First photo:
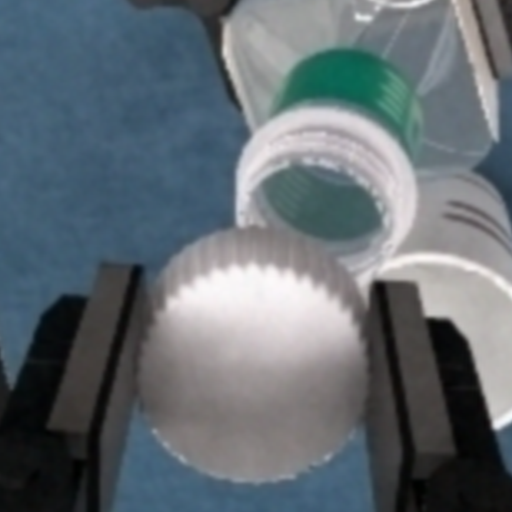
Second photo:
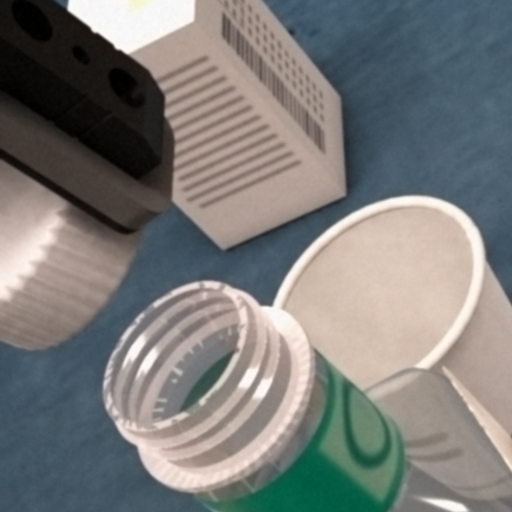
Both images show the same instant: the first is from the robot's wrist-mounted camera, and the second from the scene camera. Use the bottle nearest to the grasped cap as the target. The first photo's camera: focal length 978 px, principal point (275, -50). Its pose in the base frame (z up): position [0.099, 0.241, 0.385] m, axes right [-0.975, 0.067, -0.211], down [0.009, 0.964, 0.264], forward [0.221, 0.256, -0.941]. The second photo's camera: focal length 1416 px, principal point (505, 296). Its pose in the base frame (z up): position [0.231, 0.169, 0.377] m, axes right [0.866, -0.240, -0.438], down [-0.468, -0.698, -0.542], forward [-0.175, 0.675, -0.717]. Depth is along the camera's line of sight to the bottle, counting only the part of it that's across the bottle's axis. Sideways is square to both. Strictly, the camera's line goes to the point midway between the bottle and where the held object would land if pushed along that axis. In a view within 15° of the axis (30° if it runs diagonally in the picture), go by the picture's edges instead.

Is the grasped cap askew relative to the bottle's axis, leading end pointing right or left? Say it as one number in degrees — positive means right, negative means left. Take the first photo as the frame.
-10
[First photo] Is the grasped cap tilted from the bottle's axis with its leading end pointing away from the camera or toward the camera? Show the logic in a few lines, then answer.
If it were straight, the grasped cap would be seen about 39° from end-on
It's seen about 30° from end-on
Its rear end leans 39 - 30 = 9° toward the camera, so its leading end points away from the camera
So: Away
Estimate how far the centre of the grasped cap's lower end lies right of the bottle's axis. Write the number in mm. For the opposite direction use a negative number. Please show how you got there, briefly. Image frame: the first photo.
Leading end at (255, 328), bottle at (313, 228)
Gap along the axis ≈ 31.6 mm
Pushed straight on, it lands at (293, 225)
Its miss has a component of 20.0 px left
Scale that way ≈ 5.24 px/mm
Offset = 20.0 / 5.24 = 3.8 mm
So: -3.8
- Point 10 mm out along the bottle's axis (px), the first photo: (303, 258)
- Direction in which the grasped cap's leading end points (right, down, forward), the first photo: [-0.01, -0.16, 0.99]
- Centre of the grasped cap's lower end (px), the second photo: (72, 240)
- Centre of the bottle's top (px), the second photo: (173, 353)
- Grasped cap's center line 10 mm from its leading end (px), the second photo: (18, 214)
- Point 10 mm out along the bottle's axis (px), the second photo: (137, 323)
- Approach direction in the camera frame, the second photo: [0.44, 0.54, 0.72]
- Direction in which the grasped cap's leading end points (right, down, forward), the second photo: [0.59, 0.35, 0.72]
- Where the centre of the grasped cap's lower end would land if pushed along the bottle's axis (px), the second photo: (192, 344)
